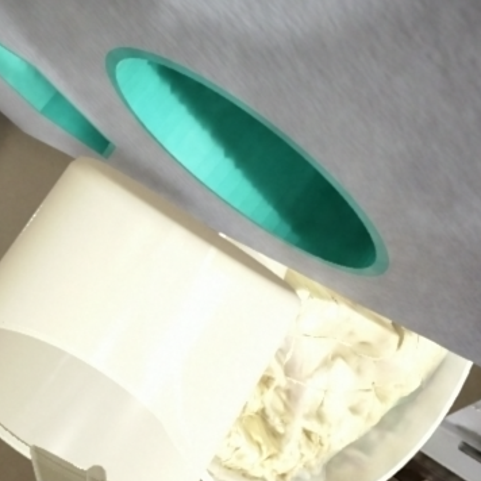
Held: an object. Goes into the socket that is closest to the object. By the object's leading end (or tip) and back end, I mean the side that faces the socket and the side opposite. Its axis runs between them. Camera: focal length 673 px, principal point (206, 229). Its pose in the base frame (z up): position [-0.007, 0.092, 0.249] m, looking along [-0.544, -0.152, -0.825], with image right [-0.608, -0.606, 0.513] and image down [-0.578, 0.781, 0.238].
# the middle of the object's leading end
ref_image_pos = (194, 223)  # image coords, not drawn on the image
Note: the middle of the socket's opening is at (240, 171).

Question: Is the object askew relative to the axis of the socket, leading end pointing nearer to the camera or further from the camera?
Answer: nearer
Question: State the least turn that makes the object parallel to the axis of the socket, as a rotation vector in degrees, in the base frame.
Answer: [7, 0, -10]
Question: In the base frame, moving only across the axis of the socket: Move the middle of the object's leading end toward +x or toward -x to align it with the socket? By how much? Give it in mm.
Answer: +x, 6.2 mm
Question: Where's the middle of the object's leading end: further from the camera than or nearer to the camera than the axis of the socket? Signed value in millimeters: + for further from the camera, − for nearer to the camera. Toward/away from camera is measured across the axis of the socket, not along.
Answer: 12.5
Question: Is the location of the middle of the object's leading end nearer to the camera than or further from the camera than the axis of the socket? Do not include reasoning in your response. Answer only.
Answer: further
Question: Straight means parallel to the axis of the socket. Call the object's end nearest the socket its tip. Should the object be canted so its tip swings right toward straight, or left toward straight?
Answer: Right
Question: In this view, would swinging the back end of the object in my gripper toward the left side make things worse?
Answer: No
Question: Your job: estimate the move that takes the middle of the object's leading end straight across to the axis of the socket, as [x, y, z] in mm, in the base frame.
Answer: [6.2, 0.0, 10.9]
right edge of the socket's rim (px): (364, 268)
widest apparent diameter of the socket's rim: 323 px
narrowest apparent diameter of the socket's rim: 83 px
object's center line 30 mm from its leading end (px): (96, 373)
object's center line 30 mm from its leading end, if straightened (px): (79, 371)
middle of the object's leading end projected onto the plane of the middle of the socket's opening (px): (226, 183)
